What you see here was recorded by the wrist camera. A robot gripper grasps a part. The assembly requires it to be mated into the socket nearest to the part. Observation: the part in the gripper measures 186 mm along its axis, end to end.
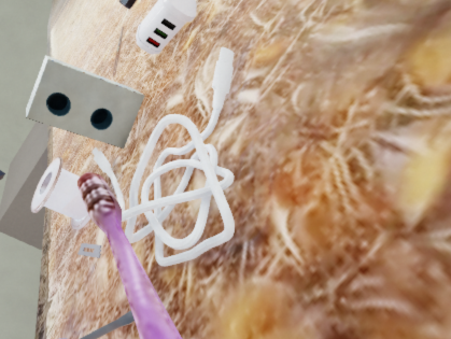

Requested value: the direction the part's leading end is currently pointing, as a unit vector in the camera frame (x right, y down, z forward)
[-0.38, -0.43, 0.82]
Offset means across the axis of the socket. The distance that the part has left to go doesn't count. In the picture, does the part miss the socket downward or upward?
It misses downward in the picture.
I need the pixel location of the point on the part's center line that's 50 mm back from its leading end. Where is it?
x=123, y=254
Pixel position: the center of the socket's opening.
x=58, y=104
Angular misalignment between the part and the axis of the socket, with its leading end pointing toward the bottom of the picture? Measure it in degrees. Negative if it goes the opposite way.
-13
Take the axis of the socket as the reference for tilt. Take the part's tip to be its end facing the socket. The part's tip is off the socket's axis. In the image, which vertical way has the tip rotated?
Up
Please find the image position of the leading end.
x=89, y=178
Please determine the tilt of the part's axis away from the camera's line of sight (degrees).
37 degrees
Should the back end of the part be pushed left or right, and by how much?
Left, 5°
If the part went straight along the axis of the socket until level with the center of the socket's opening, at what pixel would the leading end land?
x=60, y=108
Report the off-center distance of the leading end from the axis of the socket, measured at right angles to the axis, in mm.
4 mm
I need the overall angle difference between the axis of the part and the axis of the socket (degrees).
13 degrees
